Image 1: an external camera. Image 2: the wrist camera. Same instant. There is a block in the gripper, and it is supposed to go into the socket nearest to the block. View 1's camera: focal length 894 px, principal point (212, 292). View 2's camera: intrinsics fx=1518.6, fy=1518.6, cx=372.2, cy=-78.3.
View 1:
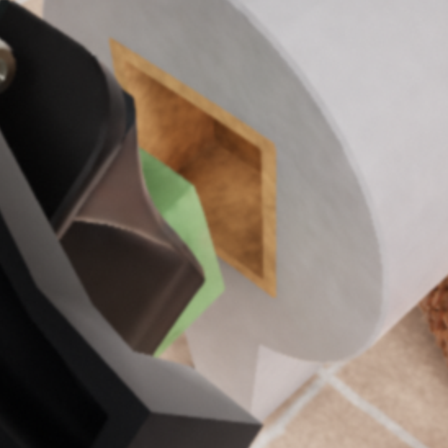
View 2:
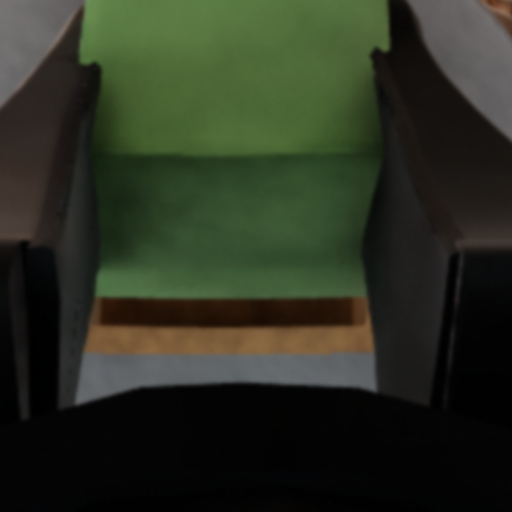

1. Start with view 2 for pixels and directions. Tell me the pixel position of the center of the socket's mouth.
(232, 192)

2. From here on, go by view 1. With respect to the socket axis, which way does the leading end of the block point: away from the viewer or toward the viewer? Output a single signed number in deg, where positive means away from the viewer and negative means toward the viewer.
-7

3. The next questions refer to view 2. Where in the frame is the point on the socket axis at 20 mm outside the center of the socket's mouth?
(235, 134)

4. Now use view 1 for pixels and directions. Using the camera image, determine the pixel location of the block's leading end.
(150, 194)

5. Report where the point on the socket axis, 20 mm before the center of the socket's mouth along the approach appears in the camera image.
(117, 230)

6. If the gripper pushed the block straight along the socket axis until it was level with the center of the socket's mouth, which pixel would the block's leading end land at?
(192, 163)

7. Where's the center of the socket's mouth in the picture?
(195, 173)

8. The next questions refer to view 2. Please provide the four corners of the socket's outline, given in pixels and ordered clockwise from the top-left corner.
(105, 66), (363, 71), (369, 327), (86, 327)

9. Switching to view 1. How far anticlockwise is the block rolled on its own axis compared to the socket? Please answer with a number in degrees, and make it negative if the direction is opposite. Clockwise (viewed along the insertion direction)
0

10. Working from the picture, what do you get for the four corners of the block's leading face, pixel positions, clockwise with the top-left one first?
(65, 94), (196, 183), (229, 287), (116, 202)

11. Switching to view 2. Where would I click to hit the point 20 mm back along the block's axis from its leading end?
(237, 91)

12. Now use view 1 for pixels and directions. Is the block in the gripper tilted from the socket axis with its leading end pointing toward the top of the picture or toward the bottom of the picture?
Up

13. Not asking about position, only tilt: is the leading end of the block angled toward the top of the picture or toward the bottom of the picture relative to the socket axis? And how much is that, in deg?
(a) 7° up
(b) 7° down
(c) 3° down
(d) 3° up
a

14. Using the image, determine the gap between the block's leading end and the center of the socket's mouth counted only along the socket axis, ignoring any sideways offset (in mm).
10.9

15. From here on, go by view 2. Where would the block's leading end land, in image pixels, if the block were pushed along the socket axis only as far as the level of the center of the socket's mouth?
(235, 207)

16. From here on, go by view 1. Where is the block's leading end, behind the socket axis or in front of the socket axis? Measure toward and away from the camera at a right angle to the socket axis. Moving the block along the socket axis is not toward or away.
In front

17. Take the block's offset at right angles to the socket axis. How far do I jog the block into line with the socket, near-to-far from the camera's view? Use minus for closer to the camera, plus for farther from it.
+1.4 mm

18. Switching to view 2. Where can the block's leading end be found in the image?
(237, 178)
